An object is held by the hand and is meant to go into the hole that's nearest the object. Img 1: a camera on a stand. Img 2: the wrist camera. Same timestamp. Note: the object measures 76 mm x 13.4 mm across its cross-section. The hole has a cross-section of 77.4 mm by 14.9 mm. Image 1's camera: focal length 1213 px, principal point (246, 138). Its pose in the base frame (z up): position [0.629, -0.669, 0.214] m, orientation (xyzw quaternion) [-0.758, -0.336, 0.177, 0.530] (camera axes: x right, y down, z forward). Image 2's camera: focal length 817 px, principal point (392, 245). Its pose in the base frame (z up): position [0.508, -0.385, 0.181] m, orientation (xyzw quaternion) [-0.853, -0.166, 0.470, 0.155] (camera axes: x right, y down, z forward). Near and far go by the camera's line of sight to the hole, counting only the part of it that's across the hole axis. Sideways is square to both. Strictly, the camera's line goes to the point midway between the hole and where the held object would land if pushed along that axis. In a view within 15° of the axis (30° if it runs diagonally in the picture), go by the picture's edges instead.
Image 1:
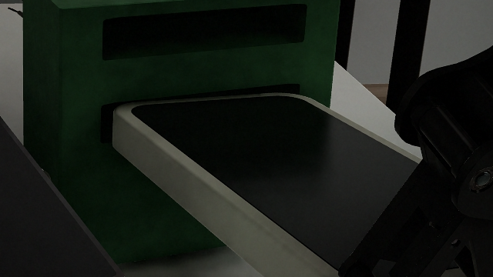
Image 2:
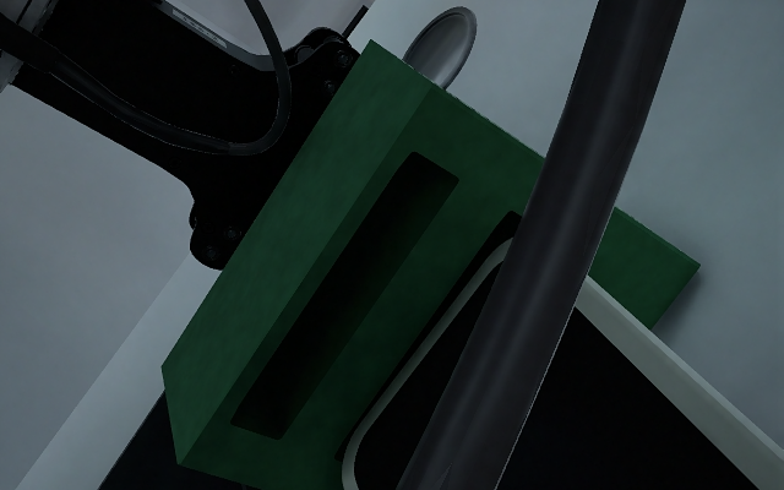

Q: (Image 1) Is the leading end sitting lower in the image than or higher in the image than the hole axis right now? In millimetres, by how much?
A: 0.5 mm lower

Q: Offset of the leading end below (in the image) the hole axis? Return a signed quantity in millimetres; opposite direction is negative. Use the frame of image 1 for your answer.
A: 0.5

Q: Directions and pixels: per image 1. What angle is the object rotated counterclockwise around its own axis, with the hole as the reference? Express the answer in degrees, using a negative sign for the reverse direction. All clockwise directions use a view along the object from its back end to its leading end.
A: -2

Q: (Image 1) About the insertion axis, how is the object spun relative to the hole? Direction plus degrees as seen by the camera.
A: CW 2°

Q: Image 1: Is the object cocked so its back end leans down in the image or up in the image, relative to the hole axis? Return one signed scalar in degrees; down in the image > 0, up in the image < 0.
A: -4

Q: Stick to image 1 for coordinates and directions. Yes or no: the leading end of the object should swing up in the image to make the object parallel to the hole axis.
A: yes

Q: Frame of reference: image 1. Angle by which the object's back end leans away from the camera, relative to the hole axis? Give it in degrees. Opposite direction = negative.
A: -3

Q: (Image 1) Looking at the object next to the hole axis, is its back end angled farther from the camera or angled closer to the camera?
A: closer
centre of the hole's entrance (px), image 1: (203, 112)
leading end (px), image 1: (203, 114)
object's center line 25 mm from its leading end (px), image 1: (233, 134)
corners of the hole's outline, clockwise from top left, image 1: (101, 103), (300, 82), (297, 119), (100, 143)
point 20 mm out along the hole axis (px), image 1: (227, 132)
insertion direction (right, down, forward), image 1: [-0.44, -0.38, 0.82]
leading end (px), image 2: (440, 352)
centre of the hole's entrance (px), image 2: (438, 348)
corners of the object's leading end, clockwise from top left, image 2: (499, 238), (537, 263), (385, 456), (346, 438)
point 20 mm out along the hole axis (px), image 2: (472, 395)
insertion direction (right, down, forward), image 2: [-0.33, -0.43, 0.84]
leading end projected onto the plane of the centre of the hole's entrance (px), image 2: (438, 350)
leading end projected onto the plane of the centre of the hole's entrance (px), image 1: (202, 113)
